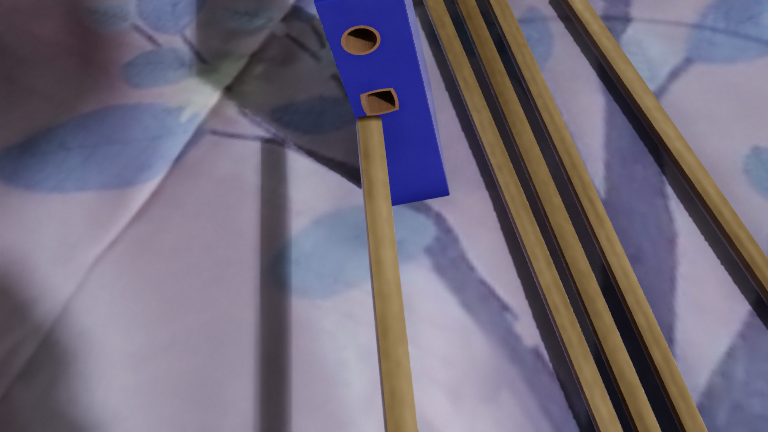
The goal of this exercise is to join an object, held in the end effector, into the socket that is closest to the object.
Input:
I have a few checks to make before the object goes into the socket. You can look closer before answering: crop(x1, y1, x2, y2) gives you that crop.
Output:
crop(290, 30, 450, 190)
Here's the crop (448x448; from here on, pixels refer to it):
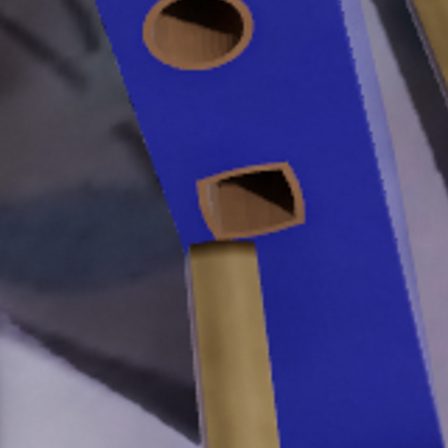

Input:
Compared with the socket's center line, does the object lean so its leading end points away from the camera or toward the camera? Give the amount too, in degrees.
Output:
Away, 1.5 degrees

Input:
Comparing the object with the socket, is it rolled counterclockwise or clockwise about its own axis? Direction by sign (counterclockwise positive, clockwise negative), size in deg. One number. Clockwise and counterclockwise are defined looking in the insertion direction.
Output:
-13.4

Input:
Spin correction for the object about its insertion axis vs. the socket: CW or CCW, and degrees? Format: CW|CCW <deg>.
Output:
CCW 13.4

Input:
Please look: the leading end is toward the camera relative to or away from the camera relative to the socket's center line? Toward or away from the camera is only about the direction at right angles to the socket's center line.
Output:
Toward

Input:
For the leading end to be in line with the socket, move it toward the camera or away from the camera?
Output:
Away

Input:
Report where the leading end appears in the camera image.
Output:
[220, 257]

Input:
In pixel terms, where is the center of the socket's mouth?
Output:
[251, 202]

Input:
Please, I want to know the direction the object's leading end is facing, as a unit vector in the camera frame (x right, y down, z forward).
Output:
[-0.09, -0.81, 0.58]

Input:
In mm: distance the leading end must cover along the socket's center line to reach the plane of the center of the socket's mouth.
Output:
8.9 mm

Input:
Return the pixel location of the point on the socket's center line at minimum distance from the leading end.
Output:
[261, 282]

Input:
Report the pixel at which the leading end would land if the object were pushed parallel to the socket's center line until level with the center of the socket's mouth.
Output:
[211, 176]
